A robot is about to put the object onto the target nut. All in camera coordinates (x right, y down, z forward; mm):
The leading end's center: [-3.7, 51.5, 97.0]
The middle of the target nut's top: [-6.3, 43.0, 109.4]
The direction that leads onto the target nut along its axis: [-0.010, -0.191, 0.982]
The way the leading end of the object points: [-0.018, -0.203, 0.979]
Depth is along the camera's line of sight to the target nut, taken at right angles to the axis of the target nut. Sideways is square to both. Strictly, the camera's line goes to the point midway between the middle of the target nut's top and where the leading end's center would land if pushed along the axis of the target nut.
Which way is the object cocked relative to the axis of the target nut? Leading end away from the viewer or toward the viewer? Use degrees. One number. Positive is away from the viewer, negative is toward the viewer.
-1

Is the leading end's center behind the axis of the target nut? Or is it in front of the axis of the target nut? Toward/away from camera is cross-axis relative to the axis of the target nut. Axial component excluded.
behind

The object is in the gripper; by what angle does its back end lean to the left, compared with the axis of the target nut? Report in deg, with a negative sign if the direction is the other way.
0

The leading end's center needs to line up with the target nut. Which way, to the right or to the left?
left
